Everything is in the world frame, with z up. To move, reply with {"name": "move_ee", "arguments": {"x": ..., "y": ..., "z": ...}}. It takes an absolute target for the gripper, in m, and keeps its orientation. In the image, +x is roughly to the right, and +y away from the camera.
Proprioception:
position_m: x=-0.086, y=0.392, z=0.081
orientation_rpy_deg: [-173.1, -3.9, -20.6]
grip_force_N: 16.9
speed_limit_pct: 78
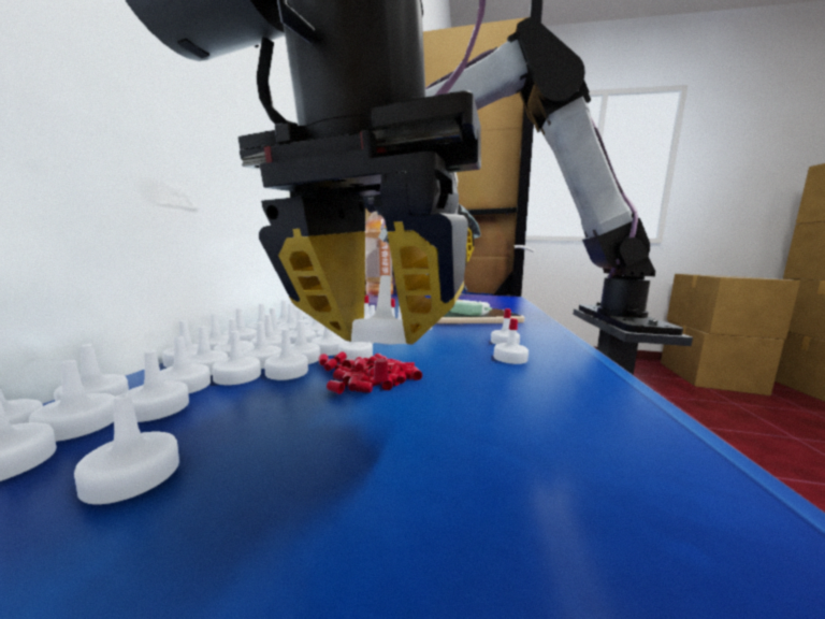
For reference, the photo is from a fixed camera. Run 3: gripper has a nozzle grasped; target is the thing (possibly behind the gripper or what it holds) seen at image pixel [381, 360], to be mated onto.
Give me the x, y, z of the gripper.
x=-0.086, y=0.392, z=0.081
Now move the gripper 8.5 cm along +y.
{"name": "move_ee", "arguments": {"x": -0.086, "y": 0.477, "z": 0.081}}
